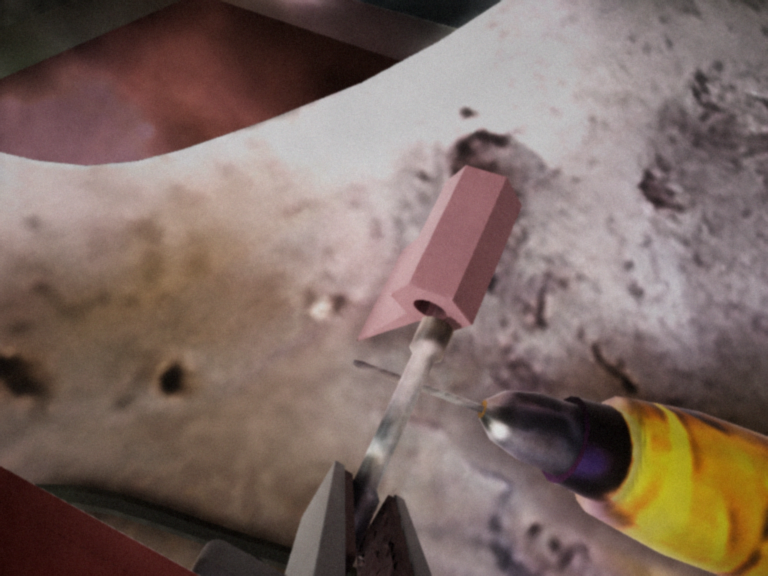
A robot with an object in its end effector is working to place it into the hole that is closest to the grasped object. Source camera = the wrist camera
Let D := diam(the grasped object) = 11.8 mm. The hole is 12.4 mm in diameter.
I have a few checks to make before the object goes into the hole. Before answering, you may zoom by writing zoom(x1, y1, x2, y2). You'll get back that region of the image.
zoom(360, 250, 560, 450)
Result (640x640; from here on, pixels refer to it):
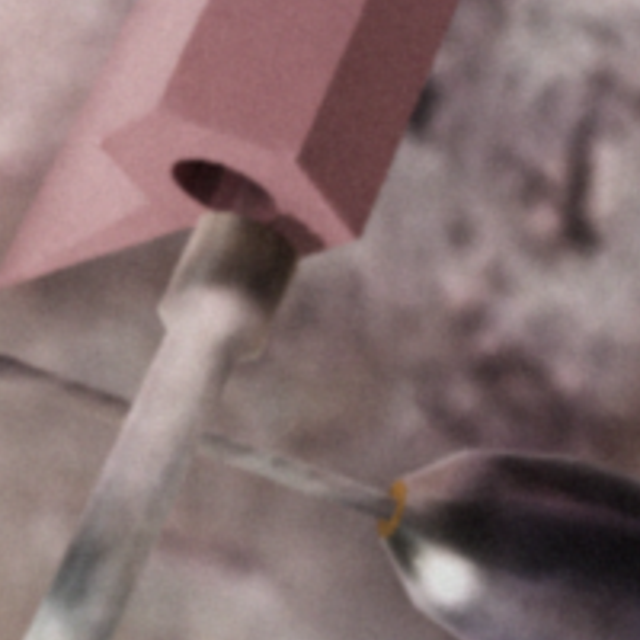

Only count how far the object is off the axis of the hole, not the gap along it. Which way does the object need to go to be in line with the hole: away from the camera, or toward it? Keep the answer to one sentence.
It needs to go toward the camera.

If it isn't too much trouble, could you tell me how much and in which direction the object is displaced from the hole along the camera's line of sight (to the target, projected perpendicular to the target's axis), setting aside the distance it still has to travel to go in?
3.1 mm away from the camera

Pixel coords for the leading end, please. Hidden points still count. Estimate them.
(249, 241)

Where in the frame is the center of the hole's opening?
(224, 191)

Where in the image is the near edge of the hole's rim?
(233, 168)

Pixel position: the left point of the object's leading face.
(199, 218)

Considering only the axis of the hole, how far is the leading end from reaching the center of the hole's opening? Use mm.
2.9 mm

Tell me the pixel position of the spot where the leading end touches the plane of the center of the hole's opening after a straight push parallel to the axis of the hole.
(259, 219)

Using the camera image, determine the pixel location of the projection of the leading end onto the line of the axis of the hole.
(213, 213)
